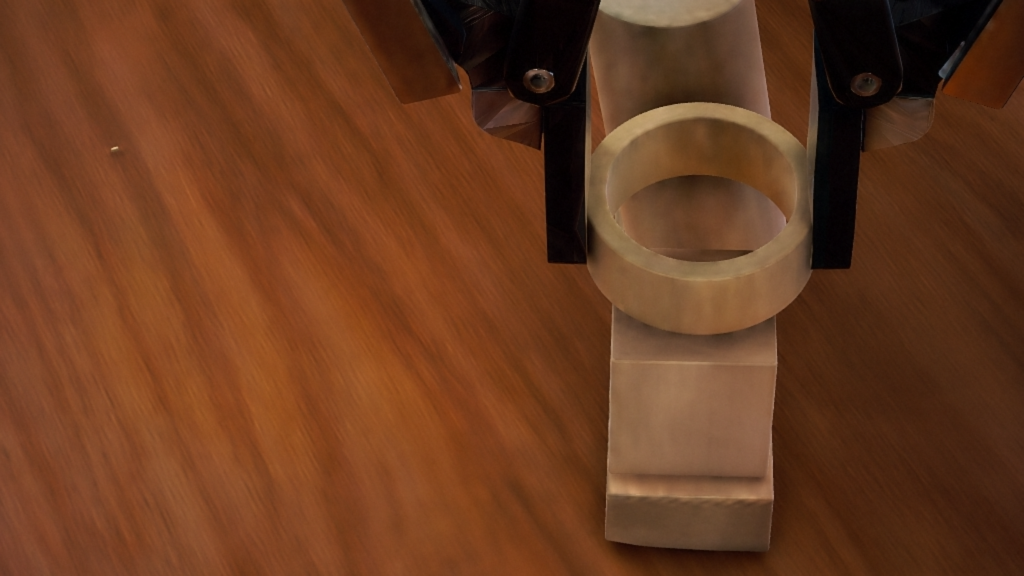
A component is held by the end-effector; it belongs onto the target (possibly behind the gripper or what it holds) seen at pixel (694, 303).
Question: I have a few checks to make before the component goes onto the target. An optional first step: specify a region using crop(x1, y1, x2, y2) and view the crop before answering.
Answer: crop(520, 80, 840, 400)
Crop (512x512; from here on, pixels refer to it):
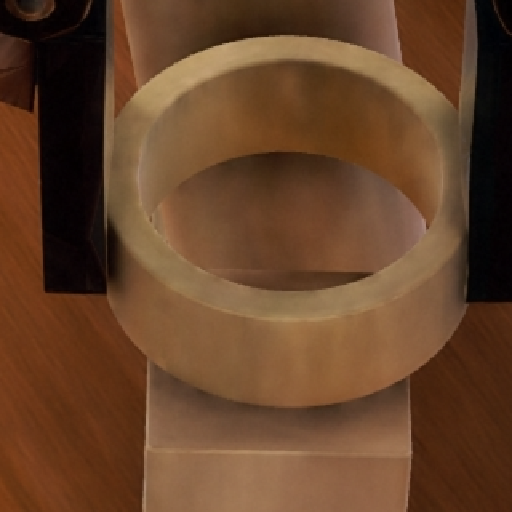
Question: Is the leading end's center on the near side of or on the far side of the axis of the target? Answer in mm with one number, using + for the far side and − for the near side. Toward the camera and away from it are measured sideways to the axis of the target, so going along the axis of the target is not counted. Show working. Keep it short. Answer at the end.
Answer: Leading end at (287, 266), target at (278, 357)
Gap along the axis ≈ 5.3 mm
Pushed straight on, it lands at (285, 301)
Its miss has a component of 55.6 px to the far side
Scale that way ≈ 6.33 px/mm
Offset = 55.6 / 6.33 = 8.8 mm
Answer: 8.8
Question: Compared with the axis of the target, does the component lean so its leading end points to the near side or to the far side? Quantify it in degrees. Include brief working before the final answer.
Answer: If it were straight, the component would be seen about 47° from end-on
It's seen about 41° from end-on
Its top leans 47 - 41 = 6° to the near side, so its leading end points to the far side
Answer: 6 degrees to the far side
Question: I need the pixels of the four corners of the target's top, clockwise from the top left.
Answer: (148, 264), (406, 269), (414, 453), (145, 448)
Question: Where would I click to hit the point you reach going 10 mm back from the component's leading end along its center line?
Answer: (289, 205)
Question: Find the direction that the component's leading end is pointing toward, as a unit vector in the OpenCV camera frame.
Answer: [0.03, 0.64, 0.77]
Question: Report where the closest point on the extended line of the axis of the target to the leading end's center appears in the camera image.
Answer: (280, 321)
